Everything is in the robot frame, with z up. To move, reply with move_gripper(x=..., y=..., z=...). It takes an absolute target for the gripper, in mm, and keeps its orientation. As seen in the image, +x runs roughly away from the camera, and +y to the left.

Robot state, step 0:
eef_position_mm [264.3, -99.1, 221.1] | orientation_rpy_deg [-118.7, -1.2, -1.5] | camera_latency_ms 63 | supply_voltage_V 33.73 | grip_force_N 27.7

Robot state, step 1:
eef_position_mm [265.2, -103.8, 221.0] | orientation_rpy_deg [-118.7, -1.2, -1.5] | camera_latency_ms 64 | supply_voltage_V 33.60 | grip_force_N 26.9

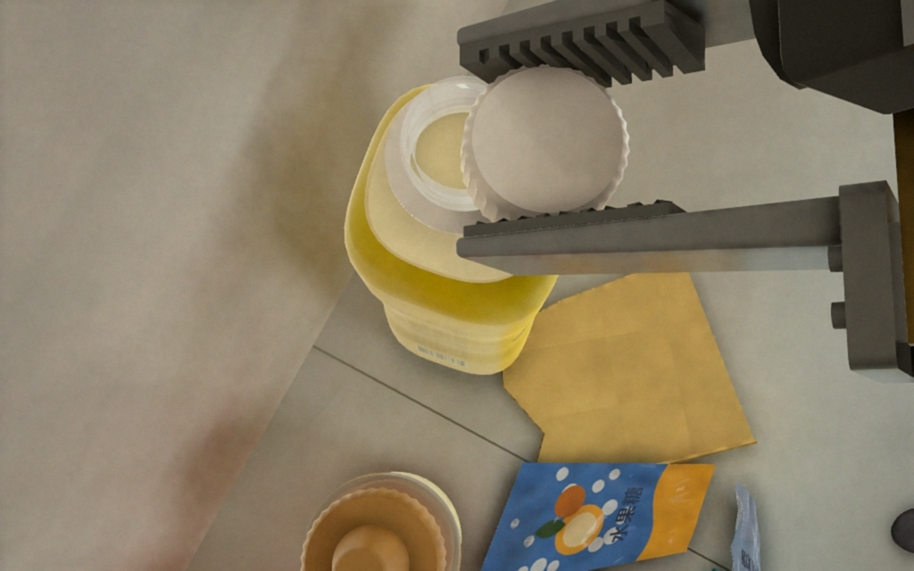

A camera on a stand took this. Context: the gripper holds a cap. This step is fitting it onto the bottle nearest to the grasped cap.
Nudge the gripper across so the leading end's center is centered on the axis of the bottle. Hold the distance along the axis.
move_gripper(x=272.8, y=-89.7, z=221.0)
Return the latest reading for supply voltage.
33.60 V
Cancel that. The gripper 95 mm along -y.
move_gripper(x=265.2, y=-198.8, z=221.0)
